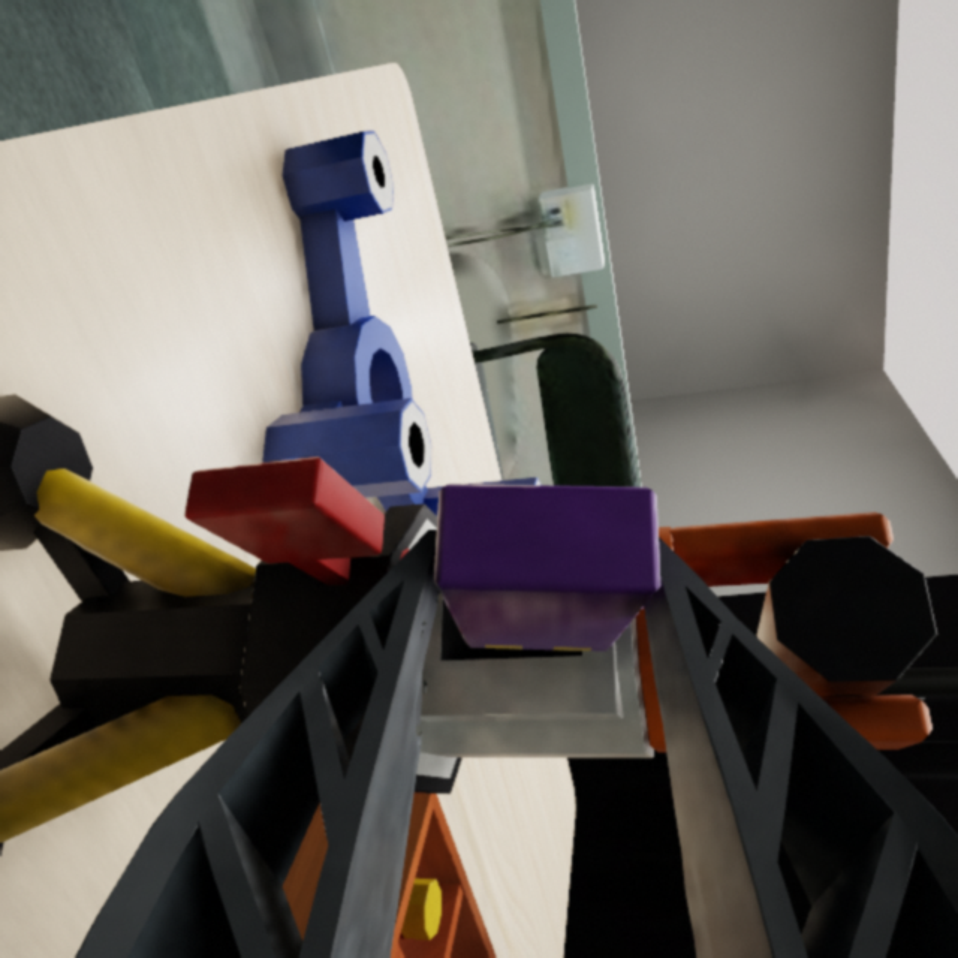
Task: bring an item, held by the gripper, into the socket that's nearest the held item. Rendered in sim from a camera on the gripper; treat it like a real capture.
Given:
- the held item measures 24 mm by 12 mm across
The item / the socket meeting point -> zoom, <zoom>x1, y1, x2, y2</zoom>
<zoom>280, 390, 760, 870</zoom>
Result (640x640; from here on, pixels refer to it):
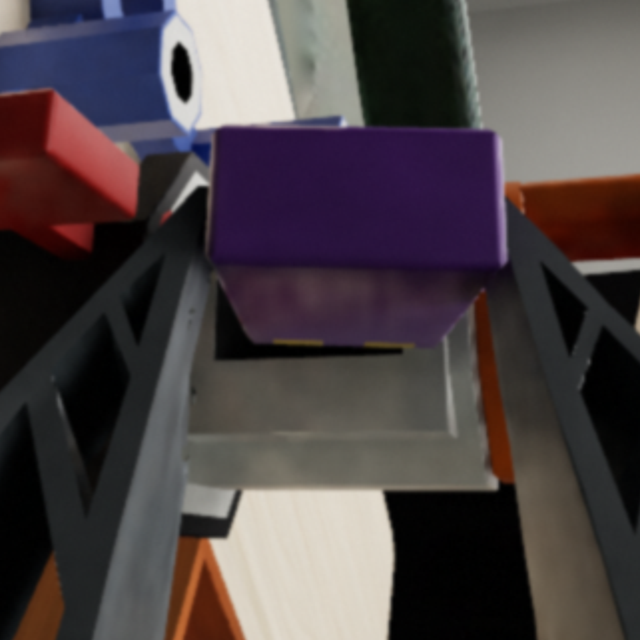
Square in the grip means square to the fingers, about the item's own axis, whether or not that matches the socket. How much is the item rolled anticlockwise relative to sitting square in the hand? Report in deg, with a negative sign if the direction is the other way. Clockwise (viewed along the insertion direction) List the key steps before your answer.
Across its leading end, its midline runs from (248,295) to (439,300)
Square in the fingers, that would run from (248,296) to (439,300)
So it's rolled about 0°
Answer: 0
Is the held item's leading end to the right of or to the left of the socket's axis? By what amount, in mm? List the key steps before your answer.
Leading end at (343,298), socket at (305,306)
Gap along the axis ≈ 4.8 mm
Pushed straight in, it lands at (351,306)
Its miss has a component of 45.6 px to the right
Scale that way ≈ 7.48 px/mm
Offset = 45.6 / 7.48 = 6.1 mm
Answer: 6.1 mm right
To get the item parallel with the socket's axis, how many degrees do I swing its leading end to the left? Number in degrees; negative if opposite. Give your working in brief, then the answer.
Leading end at (343,298)
30 mm back along its center line: (349,245)
If it were straight, that would be at (280,230)
The difference has a component of 67.1 px to the right
At about 9.87 px/mm, that's 67.1 / 9.87 = 6.8 mm
Its back end leans asin(6.8 / 30) = 13° that way, so its leading end points to the left
Answer: -13
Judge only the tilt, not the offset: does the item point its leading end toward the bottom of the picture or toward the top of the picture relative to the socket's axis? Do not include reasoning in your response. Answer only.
up
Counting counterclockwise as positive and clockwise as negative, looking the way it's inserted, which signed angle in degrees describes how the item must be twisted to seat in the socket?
2°
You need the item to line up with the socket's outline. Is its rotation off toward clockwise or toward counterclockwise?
It's off toward clockwise.
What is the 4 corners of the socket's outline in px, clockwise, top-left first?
(216,262), (400,251), (404,355), (213,361)
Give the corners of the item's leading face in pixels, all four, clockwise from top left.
(250,248), (438,253), (440,349), (246,344)
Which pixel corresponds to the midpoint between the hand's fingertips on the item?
(346,204)
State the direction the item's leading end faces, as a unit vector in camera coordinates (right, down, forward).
[0.05, 0.34, 0.94]
